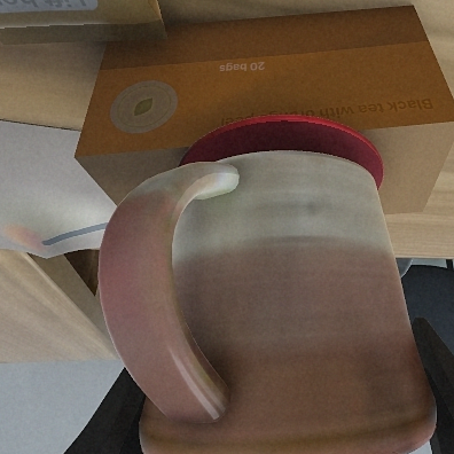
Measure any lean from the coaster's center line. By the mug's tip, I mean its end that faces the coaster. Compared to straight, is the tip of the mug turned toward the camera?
Yes
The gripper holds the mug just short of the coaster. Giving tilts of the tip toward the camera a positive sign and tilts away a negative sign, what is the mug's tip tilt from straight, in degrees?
+9°
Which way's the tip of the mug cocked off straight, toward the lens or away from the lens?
Toward
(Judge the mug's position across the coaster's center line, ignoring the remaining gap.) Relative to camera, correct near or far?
Far
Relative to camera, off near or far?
Near
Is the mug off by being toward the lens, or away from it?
Toward the lens, 15 mm.
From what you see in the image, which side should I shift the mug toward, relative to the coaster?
The right
